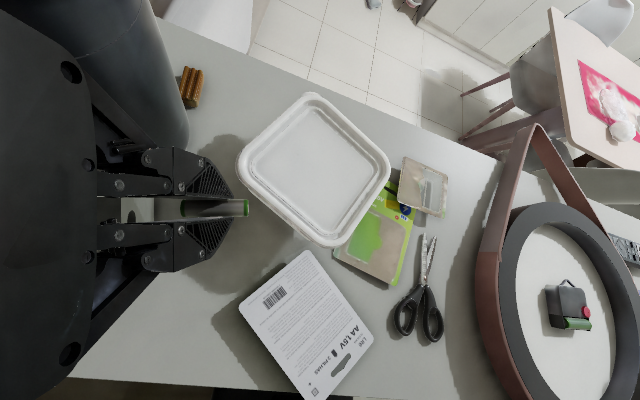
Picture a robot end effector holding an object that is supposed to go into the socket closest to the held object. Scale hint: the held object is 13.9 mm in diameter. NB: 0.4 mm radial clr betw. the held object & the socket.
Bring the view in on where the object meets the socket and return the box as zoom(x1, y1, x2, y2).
zoom(90, 160, 260, 330)
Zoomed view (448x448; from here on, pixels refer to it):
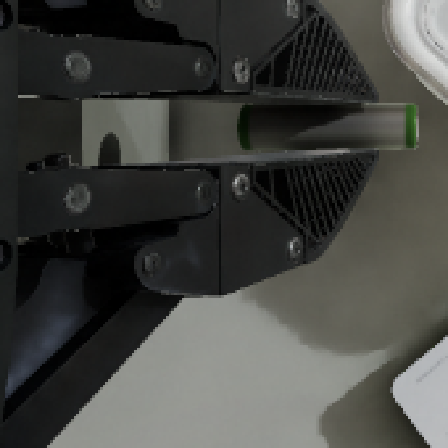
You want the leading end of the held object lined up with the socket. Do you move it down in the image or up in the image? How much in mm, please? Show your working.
Leading end at x=239, y=127, socket at x=110, y=159
Gap along the axis ≈ 30.6 mm
Pushed straight in, it lands at x=114, y=128
Its miss has a component of 31.6 px up in the image
Scale that way ≈ 3.63 px/mm
Offset = 31.6 / 3.63 = 8.7 mm
Answer: Down, 8.7 mm
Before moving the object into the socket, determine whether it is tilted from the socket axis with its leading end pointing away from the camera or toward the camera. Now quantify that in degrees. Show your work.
If it were straight, the object would be seen about 79° from end-on
It's seen about 75° from end-on
Its rear end leans 79 - 75 = 4° toward the camera, so its leading end points away from the camera
Answer: Away, 4°
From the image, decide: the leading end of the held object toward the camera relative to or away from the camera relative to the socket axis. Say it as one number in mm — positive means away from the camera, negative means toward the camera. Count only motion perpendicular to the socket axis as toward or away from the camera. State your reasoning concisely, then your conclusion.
Leading end at x=239, y=127, socket at x=110, y=159
Gap along the axis ≈ 30.6 mm
Pushed straight in, it lands at x=114, y=128
Its miss has a component of 3.6 px away from the camera
Scale that way ≈ 1.49 px/mm
Offset = 3.6 / 1.49 = 2.4 mm
Answer: +2.4
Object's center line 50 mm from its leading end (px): x=417, y=126
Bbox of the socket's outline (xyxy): [98, 132, 120, 186]
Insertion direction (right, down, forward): [-0.94, -0.01, -0.33]
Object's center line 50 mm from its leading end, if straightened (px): x=416, y=127
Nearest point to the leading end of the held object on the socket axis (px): x=237, y=157
